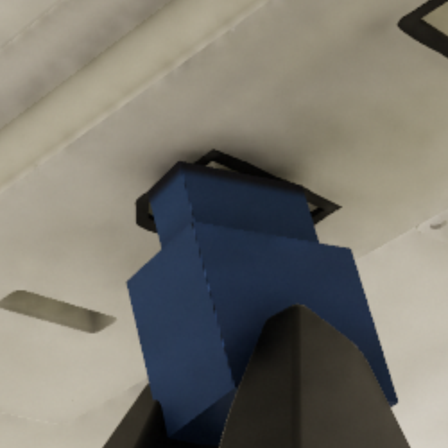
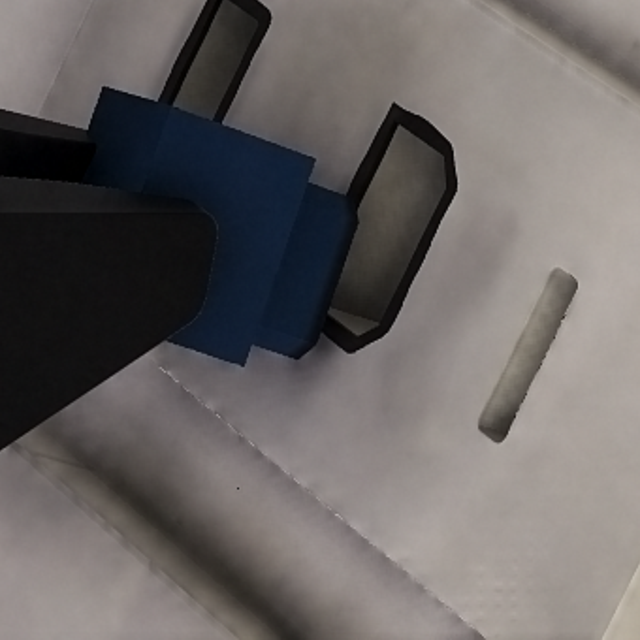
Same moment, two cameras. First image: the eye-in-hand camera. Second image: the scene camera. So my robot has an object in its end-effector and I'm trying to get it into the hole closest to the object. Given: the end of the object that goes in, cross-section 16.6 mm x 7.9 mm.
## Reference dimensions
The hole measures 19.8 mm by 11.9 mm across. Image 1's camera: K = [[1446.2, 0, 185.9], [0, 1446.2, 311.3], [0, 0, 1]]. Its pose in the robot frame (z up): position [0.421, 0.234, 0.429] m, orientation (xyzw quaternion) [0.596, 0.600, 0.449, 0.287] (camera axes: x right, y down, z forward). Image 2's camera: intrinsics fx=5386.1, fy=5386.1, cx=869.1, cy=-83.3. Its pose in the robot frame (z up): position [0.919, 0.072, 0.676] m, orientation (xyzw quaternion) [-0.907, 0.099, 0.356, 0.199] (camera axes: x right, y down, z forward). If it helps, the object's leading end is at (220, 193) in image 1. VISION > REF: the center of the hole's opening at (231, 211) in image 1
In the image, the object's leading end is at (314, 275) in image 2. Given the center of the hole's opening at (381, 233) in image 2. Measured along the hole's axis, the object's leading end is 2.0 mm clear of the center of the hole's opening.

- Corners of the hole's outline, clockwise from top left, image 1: (132, 213), (212, 160), (325, 209), (247, 256)
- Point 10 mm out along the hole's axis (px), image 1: (250, 289)
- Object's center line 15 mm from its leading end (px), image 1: (254, 317)
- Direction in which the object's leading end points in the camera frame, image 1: [-0.22, -0.87, 0.44]
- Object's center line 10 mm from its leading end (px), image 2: (235, 248)
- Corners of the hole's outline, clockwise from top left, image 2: (394, 119), (457, 165), (368, 348), (306, 300)
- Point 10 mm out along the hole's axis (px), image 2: (303, 207)
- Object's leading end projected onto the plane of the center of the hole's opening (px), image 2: (330, 280)
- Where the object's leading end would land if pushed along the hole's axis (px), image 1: (217, 177)

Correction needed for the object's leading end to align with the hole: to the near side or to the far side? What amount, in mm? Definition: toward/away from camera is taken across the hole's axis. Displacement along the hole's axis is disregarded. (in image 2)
Near side, 5 mm

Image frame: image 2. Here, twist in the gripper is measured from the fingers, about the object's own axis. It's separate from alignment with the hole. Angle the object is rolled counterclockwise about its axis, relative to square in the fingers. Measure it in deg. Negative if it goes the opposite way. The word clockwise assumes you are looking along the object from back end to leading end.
13.0

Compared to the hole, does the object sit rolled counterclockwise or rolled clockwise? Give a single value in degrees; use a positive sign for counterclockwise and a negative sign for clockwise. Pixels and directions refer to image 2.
12.4

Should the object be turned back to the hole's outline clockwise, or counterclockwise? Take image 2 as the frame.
clockwise

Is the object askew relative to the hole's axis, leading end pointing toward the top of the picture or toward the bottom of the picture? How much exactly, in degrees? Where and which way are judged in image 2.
Down, 0.9 deg

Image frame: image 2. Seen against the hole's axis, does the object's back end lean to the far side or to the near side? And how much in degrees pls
Far side, 1.1 deg
